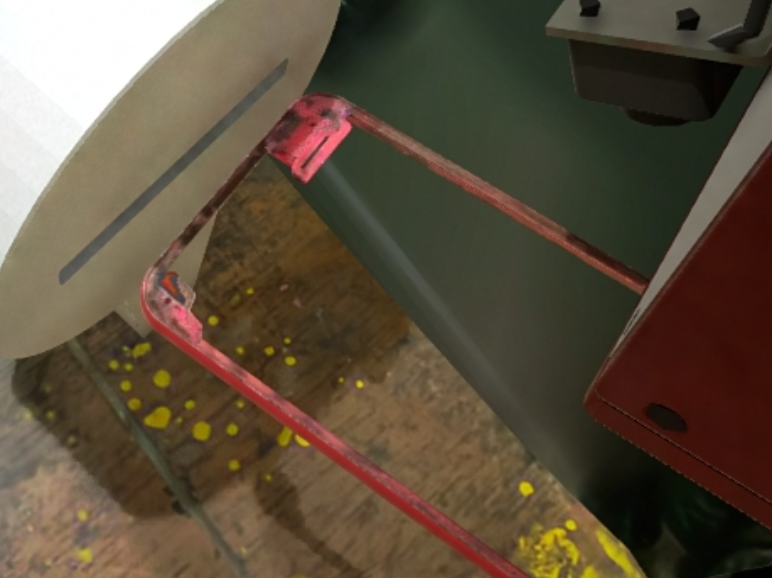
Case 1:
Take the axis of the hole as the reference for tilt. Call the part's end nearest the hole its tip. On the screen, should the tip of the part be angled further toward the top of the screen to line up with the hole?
Yes
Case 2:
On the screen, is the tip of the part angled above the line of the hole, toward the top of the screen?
No
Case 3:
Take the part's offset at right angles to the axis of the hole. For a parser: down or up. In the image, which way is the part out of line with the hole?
up
